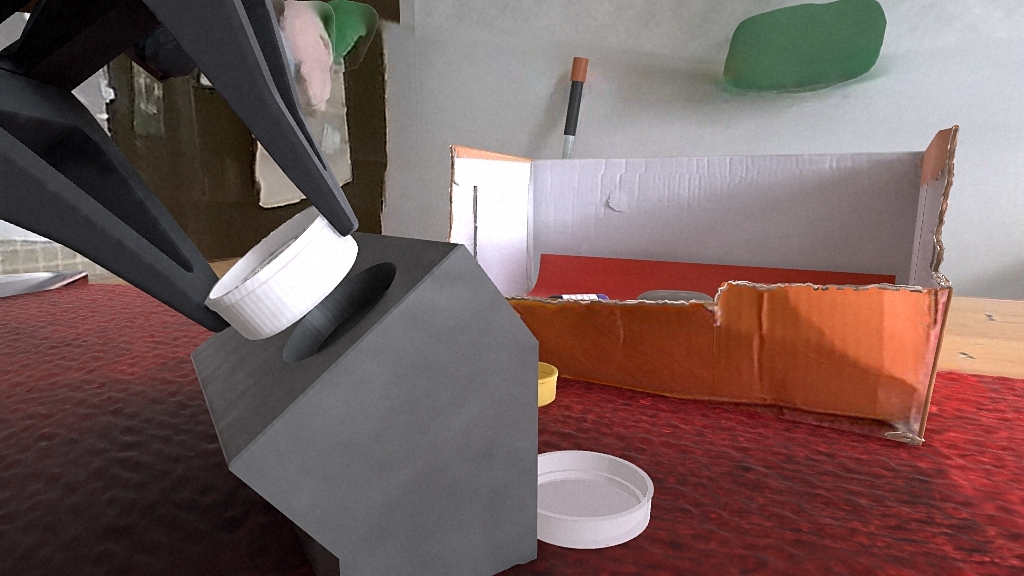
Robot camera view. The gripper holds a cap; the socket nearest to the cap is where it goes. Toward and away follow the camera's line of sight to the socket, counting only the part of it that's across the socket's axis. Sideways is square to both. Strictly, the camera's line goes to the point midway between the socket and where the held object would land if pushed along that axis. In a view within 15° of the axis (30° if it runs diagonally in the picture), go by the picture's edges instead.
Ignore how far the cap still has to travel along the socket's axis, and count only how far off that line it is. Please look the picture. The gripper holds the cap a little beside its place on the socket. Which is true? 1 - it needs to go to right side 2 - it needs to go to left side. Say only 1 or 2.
1

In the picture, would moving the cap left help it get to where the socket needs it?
No

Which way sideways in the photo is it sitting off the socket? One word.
left
